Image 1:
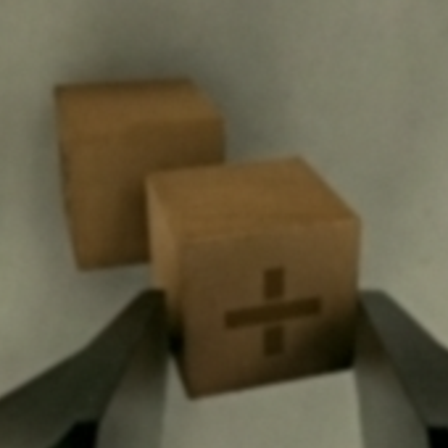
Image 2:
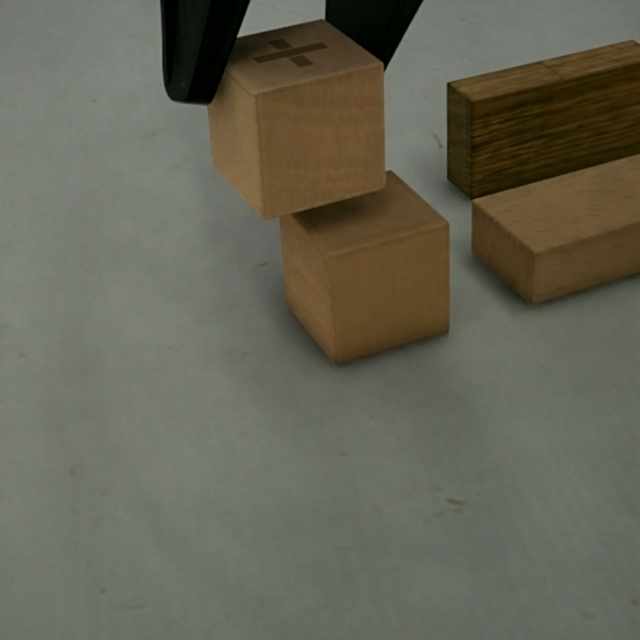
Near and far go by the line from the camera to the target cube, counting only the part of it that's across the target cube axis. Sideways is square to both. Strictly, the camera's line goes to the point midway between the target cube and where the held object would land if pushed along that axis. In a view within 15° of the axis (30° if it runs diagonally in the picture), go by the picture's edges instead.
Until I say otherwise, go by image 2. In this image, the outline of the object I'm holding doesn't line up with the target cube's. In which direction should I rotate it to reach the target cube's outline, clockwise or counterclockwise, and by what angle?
Clockwise, 1.8°.
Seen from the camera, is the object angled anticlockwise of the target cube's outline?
Yes
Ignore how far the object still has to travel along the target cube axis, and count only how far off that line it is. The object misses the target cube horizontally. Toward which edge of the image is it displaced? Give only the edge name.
left
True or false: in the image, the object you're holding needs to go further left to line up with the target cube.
False
